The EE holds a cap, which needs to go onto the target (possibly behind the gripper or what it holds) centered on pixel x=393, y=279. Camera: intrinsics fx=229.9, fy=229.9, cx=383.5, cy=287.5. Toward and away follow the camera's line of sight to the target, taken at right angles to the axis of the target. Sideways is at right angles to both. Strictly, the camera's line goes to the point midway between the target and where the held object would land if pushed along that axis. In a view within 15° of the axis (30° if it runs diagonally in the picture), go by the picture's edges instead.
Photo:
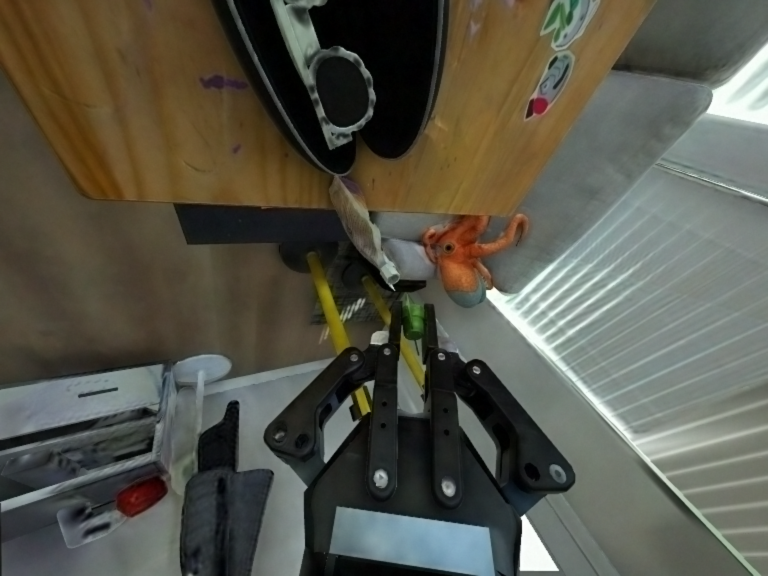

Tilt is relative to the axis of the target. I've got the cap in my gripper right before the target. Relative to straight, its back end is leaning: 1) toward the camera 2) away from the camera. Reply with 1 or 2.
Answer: 1
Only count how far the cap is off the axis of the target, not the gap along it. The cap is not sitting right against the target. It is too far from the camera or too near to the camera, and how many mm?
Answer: Too far from the camera, by 3.9 mm.
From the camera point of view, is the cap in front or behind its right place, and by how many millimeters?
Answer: Behind, 3.9 mm
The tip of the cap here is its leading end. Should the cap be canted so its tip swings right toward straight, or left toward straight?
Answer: Left
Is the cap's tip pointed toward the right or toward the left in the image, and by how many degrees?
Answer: Toward the right, 23.1°
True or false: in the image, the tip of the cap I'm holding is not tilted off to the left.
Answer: True
